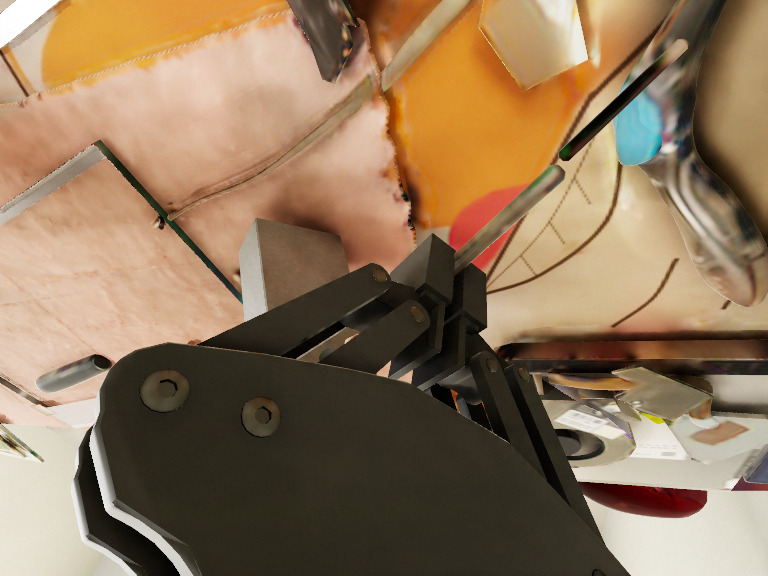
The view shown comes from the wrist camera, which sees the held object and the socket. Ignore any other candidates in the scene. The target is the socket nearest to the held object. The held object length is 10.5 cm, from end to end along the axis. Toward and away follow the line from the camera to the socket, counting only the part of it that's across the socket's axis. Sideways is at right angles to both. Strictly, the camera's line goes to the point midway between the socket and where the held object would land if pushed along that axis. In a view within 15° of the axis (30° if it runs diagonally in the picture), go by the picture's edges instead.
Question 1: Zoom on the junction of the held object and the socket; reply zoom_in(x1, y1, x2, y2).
zoom_in(270, 310, 390, 430)
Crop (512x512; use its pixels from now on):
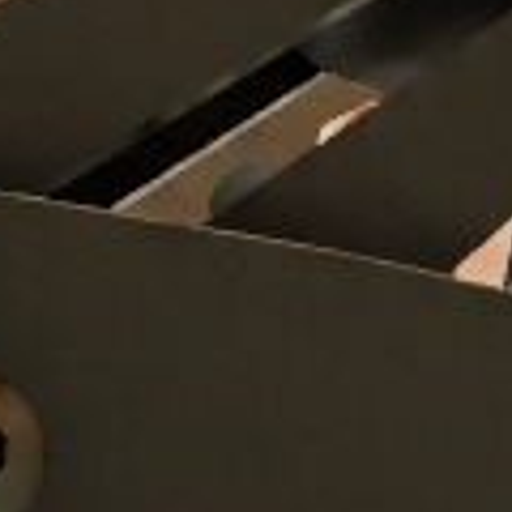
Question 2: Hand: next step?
Swing the held object's back end 7° closer to the camera, pivoting on its leading end. Move the held object 0.003 m up in the image and 0.007 m farther from the camera. Then guide it straight in.
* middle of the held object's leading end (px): [361, 178]
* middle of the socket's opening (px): [266, 217]
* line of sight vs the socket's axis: 38°
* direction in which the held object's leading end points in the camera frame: [-0.59, 0.60, 0.54]
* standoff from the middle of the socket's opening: 0.021 m
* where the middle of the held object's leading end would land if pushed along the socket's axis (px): [239, 292]
